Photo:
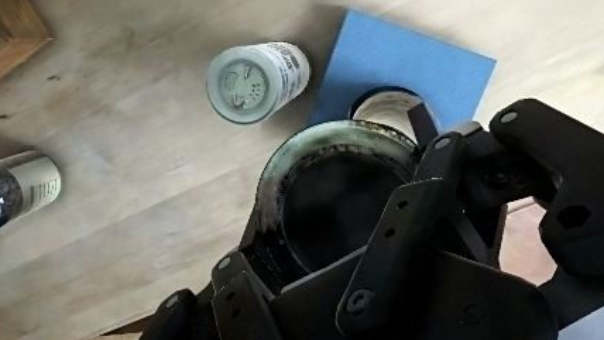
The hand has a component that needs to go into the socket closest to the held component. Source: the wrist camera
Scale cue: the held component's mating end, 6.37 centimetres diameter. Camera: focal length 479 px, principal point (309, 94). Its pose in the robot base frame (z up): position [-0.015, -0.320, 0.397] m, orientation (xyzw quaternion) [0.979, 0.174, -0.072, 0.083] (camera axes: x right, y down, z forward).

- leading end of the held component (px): (394, 134)
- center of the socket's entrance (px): (390, 129)
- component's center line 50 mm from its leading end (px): (389, 146)
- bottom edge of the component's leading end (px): (393, 179)
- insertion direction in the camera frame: [0.17, -0.14, 0.98]
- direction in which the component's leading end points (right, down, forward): [0.24, -0.06, 0.97]
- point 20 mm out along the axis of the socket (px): (389, 135)

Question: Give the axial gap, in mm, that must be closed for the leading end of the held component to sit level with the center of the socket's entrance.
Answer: Can't tell exactly from nearly end-on: probably 0 to 35 mm. A side view would settle it.
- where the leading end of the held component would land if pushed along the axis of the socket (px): (394, 131)

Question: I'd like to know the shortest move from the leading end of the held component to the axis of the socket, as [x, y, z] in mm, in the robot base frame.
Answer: [-3.7, 0.3, 0.0]

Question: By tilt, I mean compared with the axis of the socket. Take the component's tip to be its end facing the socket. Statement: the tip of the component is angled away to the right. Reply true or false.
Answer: true

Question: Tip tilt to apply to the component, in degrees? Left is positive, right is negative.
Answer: +4°

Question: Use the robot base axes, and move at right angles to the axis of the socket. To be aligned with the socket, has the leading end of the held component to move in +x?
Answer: no

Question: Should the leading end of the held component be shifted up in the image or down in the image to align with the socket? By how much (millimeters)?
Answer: up, 1.5 mm

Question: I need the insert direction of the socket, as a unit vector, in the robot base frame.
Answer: [0.00, 0.00, -1.00]

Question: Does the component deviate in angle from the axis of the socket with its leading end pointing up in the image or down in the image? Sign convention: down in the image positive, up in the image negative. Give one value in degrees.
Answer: 4

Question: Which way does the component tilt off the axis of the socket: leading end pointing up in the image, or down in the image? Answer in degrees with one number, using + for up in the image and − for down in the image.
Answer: -4
